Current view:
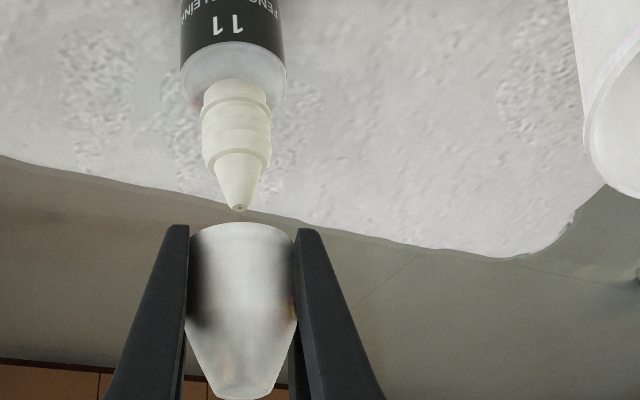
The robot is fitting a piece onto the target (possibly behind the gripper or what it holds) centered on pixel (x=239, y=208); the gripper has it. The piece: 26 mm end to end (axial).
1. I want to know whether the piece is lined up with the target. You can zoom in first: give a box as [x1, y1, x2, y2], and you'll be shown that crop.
[90, 50, 440, 400]
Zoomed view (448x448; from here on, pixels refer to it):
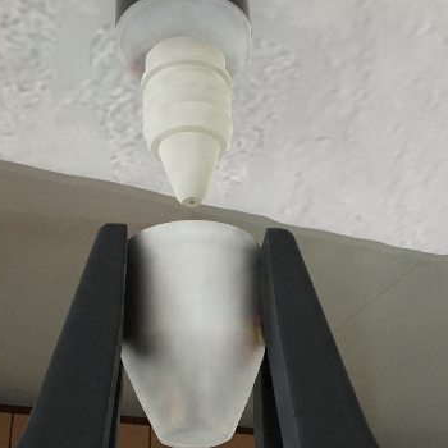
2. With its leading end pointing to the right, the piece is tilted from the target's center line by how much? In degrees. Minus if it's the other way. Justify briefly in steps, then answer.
Leading end at (190, 254)
20 mm back along its center line: (194, 395)
If it were straight, that would be at (191, 394)
The difference has a component of 3.1 px to the right
At about 8.01 px/mm, that's 3.1 / 8.01 = 0.4 mm
Its back end leans asin(0.4 / 20) = 1° that way, so its leading end points to the left
Answer: -1
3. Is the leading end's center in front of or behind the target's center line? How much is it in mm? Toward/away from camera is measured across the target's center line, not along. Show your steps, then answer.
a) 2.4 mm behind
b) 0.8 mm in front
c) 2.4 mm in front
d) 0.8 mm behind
Leading end at (190, 254), target at (191, 202)
Gap along the axis ≈ 9.8 mm
Pushed straight on, it lands at (190, 193)
Its miss has a component of 8.7 px toward the viewer
Scale that way ≈ 3.68 px/mm
Offset = 8.7 / 3.68 = 2.4 mm
Answer: c
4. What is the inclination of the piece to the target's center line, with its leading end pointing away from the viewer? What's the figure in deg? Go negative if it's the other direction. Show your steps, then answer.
Leading end at (190, 254)
20 mm back along its center line: (194, 395)
If it were straight, that would be at (191, 394)
The difference has a component of 0.7 px away from the viewer
At about 2.78 px/mm, that's 0.7 / 2.78 = 0.3 mm
Its back end leans asin(0.3 / 20) = 1° that way, so its leading end points toward the viewer
Answer: -1
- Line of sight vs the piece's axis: 62 degrees
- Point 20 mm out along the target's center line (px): (192, 329)
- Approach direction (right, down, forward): [-0.07, -0.84, 0.53]
